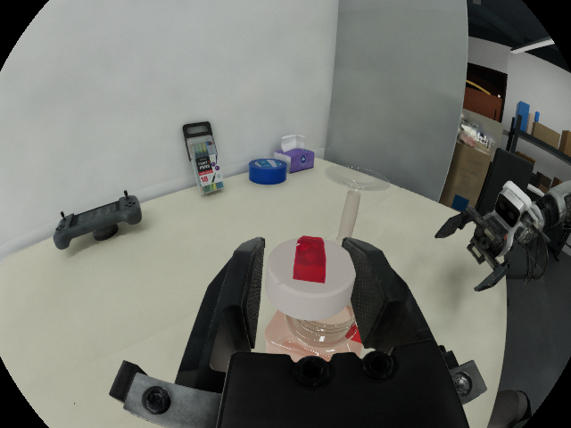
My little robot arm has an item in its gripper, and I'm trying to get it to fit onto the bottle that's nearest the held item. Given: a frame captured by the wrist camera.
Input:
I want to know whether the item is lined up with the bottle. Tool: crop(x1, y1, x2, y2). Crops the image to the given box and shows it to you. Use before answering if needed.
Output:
crop(230, 170, 410, 350)
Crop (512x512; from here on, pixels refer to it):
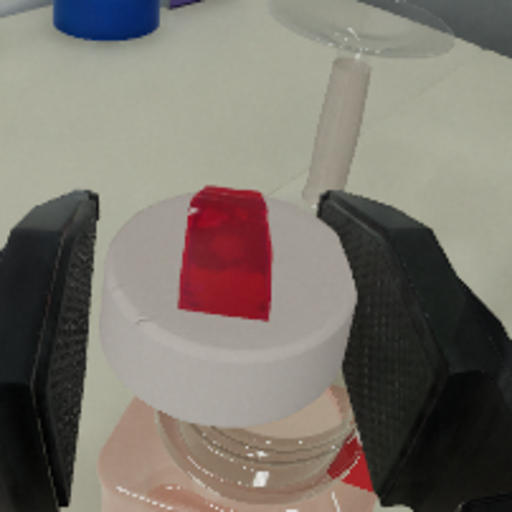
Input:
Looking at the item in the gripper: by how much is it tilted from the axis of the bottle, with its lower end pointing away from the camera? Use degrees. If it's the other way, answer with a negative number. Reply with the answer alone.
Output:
-1
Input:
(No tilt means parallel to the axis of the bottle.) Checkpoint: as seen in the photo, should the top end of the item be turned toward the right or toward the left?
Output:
right
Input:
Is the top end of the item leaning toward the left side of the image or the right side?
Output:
Left side
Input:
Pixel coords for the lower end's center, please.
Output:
[224, 325]
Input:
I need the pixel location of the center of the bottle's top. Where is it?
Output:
[279, 358]
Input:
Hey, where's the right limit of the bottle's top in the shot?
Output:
[378, 377]
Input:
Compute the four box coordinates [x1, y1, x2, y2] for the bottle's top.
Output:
[177, 287, 378, 444]
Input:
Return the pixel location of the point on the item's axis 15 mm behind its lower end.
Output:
[234, 256]
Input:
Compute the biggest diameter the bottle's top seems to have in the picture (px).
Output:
204 px
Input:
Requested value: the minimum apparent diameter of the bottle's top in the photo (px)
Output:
153 px
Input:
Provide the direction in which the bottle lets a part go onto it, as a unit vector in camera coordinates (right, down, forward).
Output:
[-0.05, 0.87, 0.50]
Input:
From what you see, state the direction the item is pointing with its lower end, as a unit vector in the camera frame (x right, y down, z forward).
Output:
[-0.03, 0.88, 0.48]
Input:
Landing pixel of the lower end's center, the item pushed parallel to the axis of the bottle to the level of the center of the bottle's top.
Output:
[219, 355]
